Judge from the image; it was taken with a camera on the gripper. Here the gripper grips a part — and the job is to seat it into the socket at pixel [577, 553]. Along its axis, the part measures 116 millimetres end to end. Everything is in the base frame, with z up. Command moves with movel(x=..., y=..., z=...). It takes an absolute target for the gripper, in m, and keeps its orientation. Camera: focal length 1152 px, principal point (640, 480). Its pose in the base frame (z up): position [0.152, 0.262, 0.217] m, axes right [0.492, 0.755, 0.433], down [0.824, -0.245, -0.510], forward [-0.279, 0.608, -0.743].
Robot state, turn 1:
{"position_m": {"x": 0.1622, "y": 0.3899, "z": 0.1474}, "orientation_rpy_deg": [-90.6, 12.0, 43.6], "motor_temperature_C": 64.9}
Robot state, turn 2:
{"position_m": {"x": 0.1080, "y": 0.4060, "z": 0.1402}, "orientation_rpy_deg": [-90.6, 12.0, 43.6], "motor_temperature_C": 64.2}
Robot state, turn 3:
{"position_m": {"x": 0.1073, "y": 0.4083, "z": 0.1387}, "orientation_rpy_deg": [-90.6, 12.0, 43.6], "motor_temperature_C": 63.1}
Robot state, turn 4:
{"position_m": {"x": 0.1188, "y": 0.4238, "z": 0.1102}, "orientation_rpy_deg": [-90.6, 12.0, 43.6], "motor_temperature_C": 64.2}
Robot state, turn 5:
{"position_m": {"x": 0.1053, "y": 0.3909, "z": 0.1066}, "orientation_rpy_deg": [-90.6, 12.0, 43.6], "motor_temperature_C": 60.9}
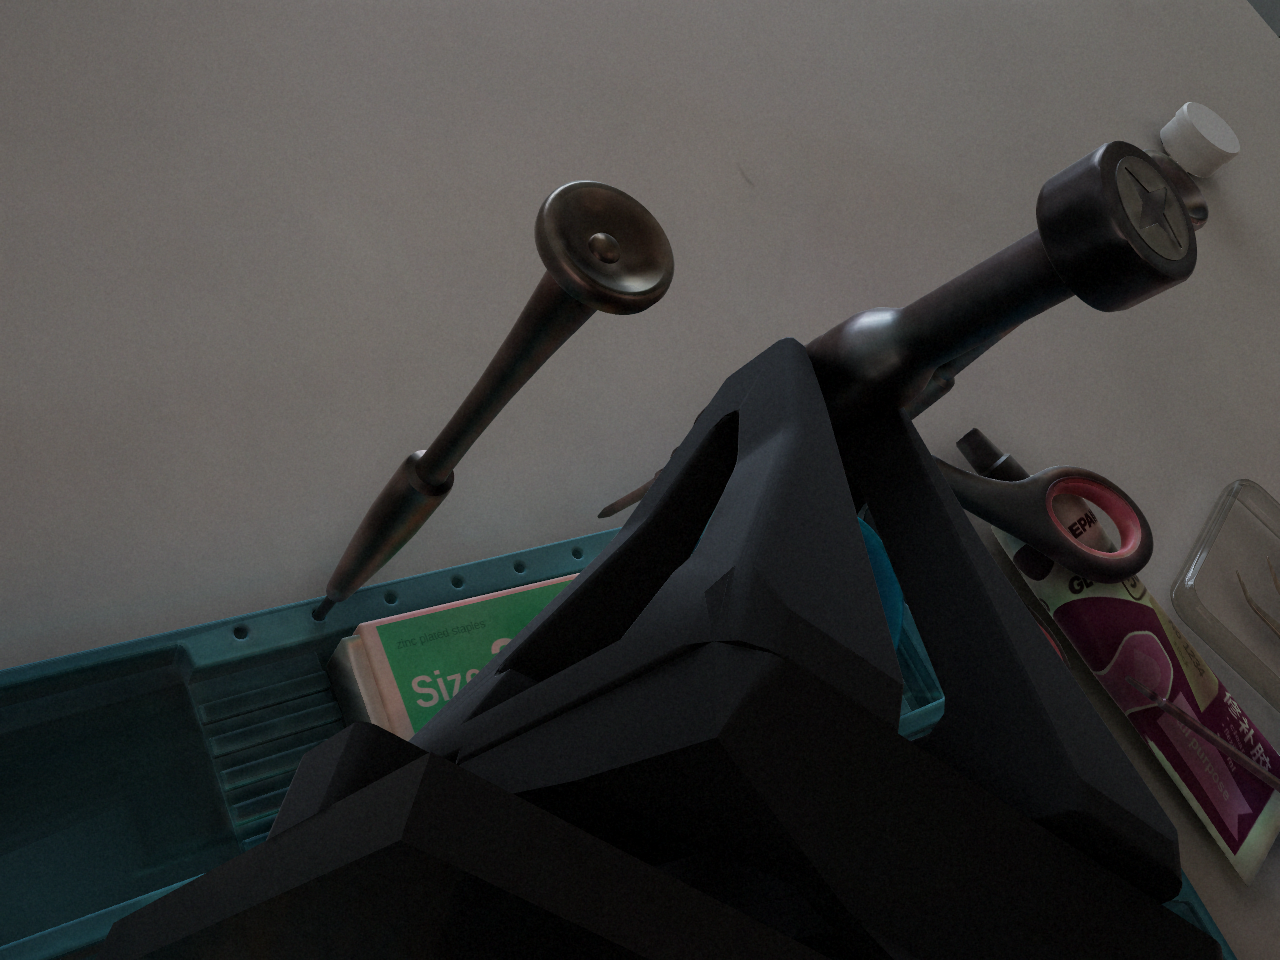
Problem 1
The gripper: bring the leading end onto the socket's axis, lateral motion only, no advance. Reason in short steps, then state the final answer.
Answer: Now at {"x": 0.1053, "y": 0.3909, "z": 0.1066}
Move by {"x": -0.0065, "y": 0.0176, "z": 0.0000}
x: 0.1053 - 0.0065 = 0.0988
y: 0.3909 + 0.0176 = 0.4085
z: 0.1066 + 0.0000 = 0.1066
=> movel(x=0.0988, y=0.4085, z=0.1066)
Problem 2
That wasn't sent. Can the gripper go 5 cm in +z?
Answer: movel(x=0.1053, y=0.3909, z=0.1566)
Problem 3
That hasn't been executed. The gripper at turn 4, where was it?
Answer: {"x": 0.1188, "y": 0.4238, "z": 0.1102}
